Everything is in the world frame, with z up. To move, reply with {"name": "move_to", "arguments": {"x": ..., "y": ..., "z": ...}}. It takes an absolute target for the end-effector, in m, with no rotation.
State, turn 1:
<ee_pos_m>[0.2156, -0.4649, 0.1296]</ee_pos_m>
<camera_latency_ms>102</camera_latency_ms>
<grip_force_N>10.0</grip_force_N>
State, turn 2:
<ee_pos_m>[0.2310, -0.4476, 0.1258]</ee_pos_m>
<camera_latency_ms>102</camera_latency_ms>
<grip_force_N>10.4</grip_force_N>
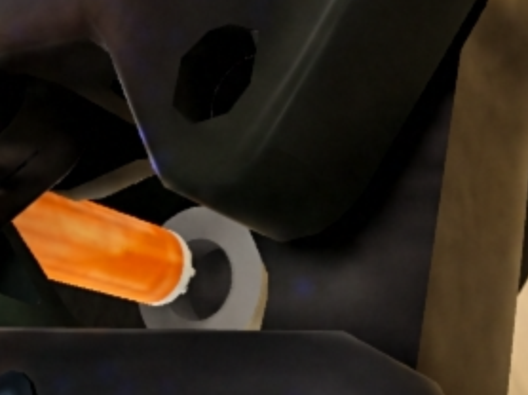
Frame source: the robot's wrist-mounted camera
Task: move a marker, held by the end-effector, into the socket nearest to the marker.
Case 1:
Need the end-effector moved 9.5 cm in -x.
{"name": "move_to", "arguments": {"x": 0.1360, "y": -0.4476, "z": 0.1258}}
